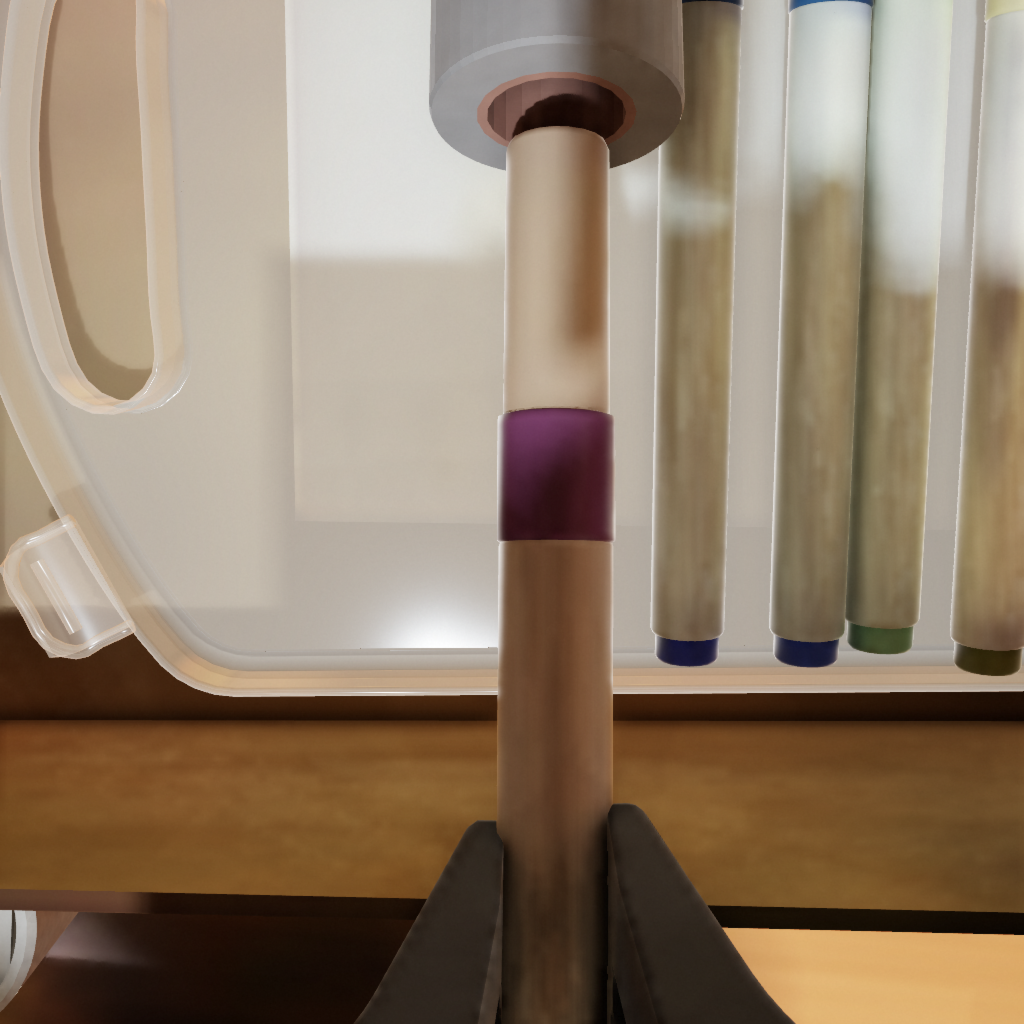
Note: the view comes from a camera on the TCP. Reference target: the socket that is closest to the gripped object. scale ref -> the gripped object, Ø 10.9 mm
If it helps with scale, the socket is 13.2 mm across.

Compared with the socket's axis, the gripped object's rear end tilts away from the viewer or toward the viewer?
away
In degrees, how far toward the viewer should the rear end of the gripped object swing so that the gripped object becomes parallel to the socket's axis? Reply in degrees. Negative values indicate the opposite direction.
7.0
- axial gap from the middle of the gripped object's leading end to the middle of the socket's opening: 3.1 mm
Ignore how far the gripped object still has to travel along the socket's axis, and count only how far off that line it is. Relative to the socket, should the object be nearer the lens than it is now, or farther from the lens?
Farther
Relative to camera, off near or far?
Near
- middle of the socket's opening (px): (556,116)
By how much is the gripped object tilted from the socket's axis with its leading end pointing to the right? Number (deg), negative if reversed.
0.4
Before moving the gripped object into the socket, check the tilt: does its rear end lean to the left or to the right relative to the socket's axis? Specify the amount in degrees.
0.4° left
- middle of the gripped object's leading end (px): (557,142)
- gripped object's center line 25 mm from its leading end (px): (556,403)
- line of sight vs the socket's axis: 60.1°
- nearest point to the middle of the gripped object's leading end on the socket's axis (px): (556,146)
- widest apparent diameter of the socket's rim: 138 px
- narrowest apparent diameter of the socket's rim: 73 px
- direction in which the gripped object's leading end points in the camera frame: [0.01, -1.00, 0.08]
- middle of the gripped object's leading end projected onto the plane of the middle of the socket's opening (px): (557,112)
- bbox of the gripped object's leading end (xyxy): [506, 121, 609, 161]
